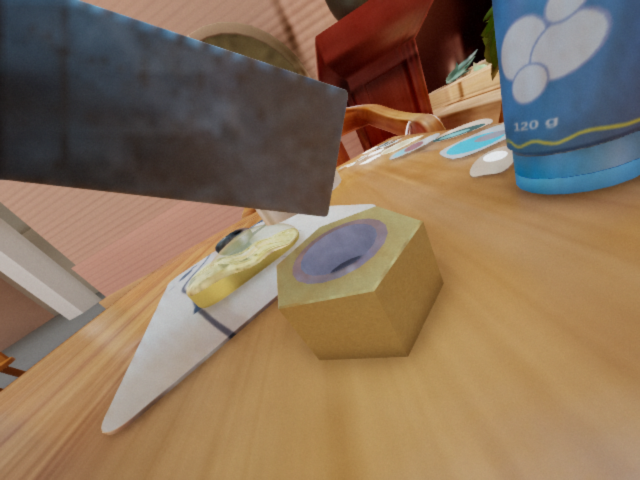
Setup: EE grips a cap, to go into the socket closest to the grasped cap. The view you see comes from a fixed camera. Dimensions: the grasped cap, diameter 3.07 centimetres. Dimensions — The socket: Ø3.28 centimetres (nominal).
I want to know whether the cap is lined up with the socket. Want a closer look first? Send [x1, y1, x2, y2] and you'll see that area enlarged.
[270, 130, 460, 320]
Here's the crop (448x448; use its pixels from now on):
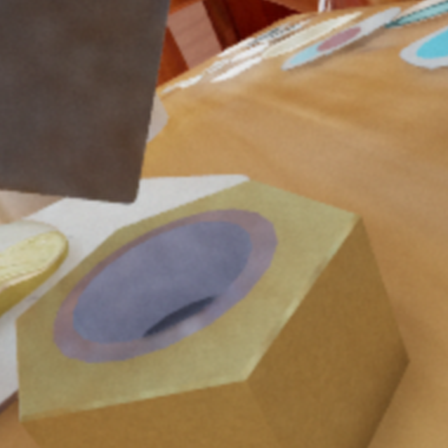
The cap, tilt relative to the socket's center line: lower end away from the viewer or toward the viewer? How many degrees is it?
1° toward
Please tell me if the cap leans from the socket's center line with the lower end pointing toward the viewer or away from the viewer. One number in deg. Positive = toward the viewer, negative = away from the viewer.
+1
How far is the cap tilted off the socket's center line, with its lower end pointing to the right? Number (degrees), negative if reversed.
+1
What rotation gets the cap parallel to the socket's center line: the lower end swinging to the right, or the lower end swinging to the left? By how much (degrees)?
1° left
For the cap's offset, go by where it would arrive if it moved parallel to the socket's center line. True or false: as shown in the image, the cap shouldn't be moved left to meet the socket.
True
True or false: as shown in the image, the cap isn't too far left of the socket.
False
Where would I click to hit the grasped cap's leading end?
(77, 167)
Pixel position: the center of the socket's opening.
(157, 275)
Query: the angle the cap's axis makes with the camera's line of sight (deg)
81
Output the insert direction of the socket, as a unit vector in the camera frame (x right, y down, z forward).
[0.47, 0.80, 0.37]
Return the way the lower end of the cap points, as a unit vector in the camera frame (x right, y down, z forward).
[0.49, 0.80, 0.35]
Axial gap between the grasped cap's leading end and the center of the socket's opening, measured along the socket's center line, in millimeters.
22.5 mm
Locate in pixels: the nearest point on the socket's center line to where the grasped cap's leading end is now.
(92, 158)
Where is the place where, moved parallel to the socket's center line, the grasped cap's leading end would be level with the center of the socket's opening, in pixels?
(143, 283)
